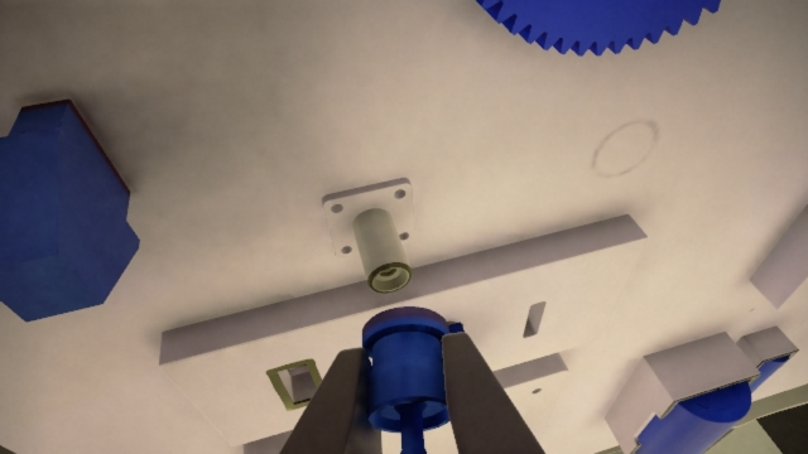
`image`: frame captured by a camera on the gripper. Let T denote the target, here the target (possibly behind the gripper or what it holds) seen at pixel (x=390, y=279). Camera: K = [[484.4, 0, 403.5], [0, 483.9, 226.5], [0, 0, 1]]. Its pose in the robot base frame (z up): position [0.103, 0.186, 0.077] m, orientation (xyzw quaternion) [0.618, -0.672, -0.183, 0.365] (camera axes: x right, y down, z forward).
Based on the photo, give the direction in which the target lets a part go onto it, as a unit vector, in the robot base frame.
[0.00, 0.00, -1.00]
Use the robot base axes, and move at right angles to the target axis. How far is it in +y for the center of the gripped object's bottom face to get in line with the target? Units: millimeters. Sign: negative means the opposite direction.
-0.1
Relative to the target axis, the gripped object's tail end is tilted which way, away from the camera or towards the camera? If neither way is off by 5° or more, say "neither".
neither
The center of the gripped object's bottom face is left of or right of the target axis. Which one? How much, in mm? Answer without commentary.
0.2 mm left
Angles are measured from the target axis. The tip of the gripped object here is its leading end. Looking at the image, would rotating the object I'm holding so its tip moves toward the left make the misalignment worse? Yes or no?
No
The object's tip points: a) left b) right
b
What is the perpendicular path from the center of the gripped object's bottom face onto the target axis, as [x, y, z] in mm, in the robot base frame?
[0.6, -0.1, 0.0]
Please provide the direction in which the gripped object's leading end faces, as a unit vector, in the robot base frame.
[0.04, -0.21, -0.98]
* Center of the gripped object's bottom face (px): (405, 327)
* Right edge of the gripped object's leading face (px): (448, 322)
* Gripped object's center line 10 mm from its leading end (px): (409, 384)
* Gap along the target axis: 10.1 mm
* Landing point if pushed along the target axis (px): (390, 281)
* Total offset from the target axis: 0.6 mm
